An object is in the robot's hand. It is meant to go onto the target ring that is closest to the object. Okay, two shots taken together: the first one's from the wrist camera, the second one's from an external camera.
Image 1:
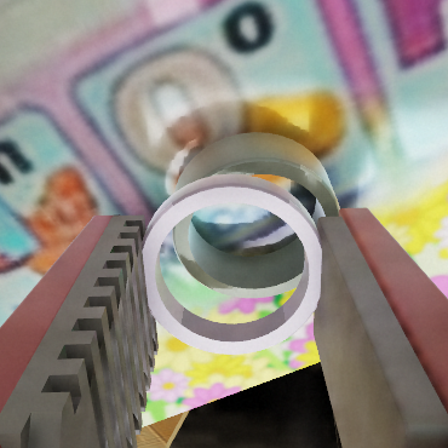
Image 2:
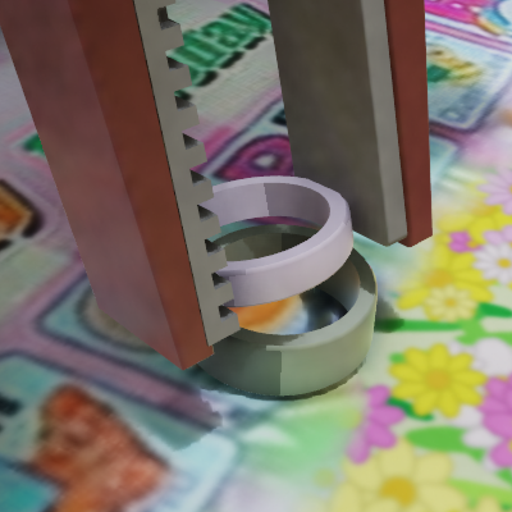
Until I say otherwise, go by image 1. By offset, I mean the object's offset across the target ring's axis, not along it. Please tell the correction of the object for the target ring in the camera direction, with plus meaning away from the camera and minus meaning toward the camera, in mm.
+1 mm
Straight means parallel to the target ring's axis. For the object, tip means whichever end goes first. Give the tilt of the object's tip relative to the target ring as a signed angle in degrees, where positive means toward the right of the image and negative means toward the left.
+2°
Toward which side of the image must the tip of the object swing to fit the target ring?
Left
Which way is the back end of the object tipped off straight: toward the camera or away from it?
The back end is tipped toward the camera.
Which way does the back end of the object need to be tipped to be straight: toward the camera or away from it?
The back end needs to be tipped away from the camera.
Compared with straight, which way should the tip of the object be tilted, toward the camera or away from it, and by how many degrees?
Toward the camera, 14°
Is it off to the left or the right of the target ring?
left
